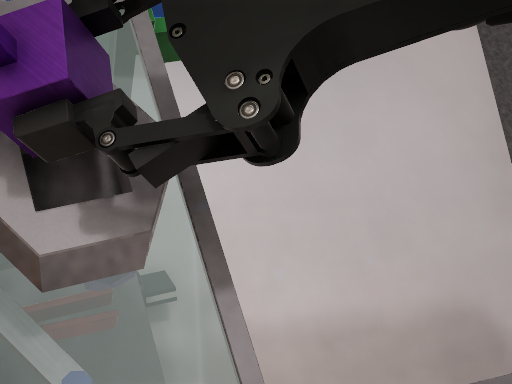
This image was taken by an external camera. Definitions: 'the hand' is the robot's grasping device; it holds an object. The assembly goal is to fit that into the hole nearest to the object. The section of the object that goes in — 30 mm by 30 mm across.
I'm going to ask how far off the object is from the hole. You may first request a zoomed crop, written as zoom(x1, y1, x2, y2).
zoom(0, 0, 260, 260)
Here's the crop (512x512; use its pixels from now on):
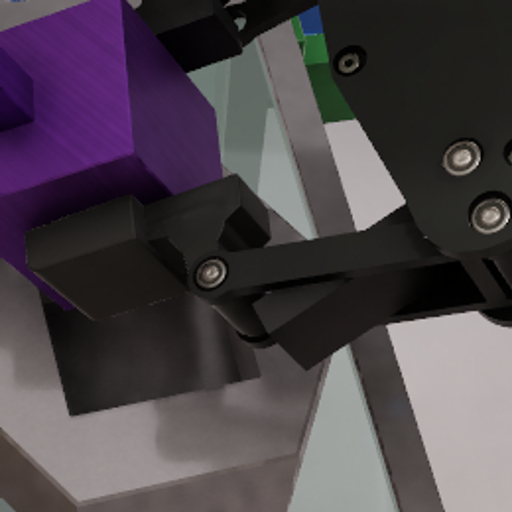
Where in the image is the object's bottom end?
(141, 209)
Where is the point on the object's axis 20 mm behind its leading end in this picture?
(81, 147)
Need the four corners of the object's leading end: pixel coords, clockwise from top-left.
(56, 161), (215, 109), (233, 260), (65, 312)
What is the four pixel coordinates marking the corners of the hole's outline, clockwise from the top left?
(28, 251), (214, 219), (261, 377), (69, 417)
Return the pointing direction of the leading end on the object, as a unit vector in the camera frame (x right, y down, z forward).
[0.27, 0.39, 0.88]
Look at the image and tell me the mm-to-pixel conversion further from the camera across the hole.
5.2
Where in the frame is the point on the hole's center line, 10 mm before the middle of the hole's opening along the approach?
(145, 284)
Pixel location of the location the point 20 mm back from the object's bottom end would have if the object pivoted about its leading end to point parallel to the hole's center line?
(142, 139)
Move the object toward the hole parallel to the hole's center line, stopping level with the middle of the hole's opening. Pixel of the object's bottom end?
(141, 245)
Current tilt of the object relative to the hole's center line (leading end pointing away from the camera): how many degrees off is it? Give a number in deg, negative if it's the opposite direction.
1
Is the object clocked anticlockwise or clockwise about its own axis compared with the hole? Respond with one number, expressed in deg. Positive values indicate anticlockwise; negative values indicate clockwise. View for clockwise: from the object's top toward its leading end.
-9
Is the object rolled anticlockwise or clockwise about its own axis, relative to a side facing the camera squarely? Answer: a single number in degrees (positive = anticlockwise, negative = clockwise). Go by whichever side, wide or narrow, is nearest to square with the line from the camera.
-32
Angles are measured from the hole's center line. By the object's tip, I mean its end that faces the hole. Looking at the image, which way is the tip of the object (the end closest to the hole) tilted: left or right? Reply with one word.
right
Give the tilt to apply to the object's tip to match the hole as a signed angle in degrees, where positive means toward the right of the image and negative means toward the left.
-27°
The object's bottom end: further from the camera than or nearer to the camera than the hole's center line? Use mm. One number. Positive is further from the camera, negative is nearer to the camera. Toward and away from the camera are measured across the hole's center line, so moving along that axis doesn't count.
13.6
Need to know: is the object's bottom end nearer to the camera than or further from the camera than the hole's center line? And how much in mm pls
13.6 mm further
